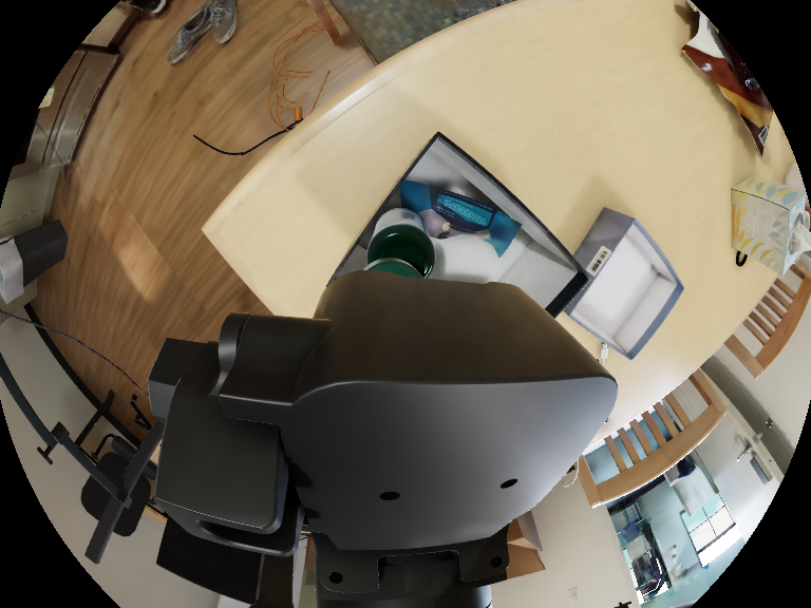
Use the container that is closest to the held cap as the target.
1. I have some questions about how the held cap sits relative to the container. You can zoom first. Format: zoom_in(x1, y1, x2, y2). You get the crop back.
zoom_in(320, 210, 450, 340)
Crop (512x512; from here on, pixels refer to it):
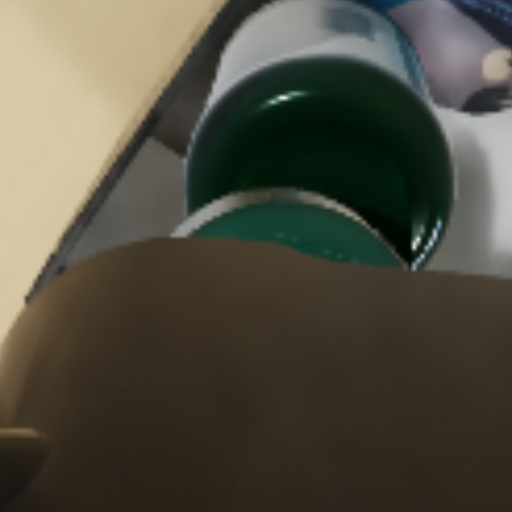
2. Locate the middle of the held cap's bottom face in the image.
[272, 319]
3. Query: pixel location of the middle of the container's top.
[318, 243]
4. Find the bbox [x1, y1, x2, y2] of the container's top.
[224, 153, 413, 329]
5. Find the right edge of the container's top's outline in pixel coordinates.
[414, 249]
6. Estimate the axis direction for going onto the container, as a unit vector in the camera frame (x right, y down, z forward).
[-0.01, -0.47, 0.88]
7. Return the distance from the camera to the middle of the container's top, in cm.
18.4 cm
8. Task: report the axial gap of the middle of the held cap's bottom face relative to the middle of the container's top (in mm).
20.2 mm
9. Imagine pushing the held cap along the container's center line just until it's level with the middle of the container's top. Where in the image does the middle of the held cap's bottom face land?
[277, 266]
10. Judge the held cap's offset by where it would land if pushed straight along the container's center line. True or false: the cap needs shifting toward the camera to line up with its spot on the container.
True
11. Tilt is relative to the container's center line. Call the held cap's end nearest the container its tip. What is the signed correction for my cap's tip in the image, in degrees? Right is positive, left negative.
6°
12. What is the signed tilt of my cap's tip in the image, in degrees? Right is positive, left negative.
-6°
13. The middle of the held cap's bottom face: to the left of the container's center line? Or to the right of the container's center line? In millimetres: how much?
Left, 6.5 mm
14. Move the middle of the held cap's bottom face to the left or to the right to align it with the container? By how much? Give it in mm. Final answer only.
Right, 6.5 mm
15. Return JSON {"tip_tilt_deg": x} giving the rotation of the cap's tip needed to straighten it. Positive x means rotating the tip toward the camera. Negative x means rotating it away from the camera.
{"tip_tilt_deg": 12}
